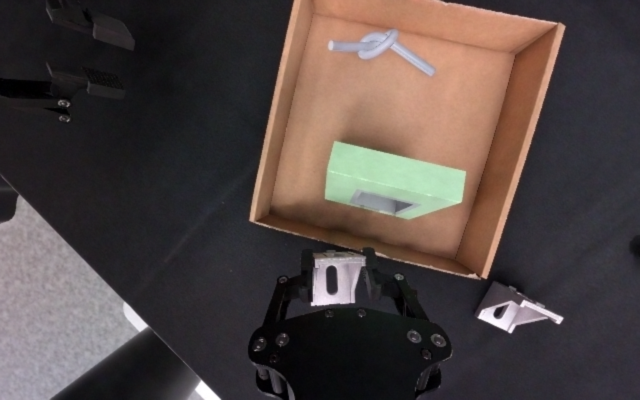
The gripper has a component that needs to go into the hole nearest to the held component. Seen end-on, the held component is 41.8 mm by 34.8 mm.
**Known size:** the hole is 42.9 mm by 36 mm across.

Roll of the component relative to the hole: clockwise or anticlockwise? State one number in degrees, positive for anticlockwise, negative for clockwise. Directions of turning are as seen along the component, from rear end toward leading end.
-8
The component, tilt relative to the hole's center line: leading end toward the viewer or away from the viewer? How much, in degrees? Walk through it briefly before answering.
If it were straight, the component would be seen about 90° from end-on
It's seen about 95° from end-on
Its rear end leans 95 - 90 = 5° away from the viewer, so its leading end points toward the viewer
Answer: toward, 5 degrees
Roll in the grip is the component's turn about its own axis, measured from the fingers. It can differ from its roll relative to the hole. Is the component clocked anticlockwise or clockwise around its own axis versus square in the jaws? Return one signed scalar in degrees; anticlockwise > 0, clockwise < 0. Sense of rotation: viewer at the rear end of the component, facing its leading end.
-9
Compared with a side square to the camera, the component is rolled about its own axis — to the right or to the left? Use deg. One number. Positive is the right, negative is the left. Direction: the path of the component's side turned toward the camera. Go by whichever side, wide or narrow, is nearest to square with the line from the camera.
11
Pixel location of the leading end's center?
[334, 251]
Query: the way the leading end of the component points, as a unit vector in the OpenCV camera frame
[-0.03, -0.99, 0.12]
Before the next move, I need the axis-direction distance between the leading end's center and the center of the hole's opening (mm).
43.3 mm
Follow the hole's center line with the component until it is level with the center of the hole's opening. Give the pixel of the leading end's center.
[347, 196]
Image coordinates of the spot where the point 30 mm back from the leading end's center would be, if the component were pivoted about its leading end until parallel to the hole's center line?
[324, 292]
